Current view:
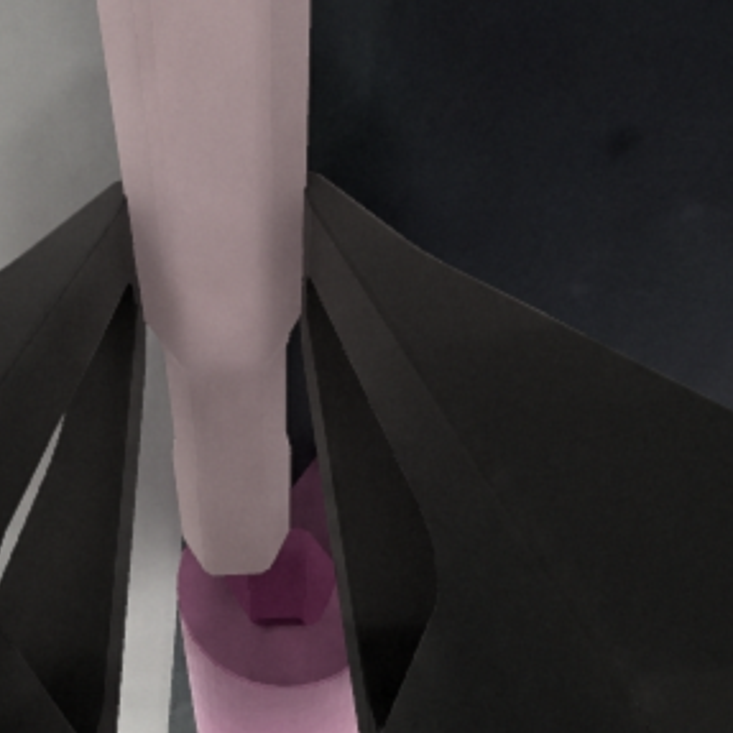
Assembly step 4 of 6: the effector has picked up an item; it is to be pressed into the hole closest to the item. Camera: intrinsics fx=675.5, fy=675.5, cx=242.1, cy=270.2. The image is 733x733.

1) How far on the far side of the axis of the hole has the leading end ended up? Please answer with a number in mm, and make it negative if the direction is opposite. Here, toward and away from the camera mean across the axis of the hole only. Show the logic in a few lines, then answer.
Leading end at (236, 533), hole at (281, 574)
Gap along the axis ≈ 9.3 mm
Pushed straight in, it lands at (237, 562)
Its miss has a component of 12.4 px away from the camera
Scale that way ≈ 4.99 px/mm
Offset = 12.4 / 4.99 = 2.5 mm
So: 2.5
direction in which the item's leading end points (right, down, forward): [0.03, 0.83, 0.55]
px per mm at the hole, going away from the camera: 5.1
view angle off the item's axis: 35°
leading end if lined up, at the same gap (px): (282, 545)
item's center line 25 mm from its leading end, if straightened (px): (231, 441)
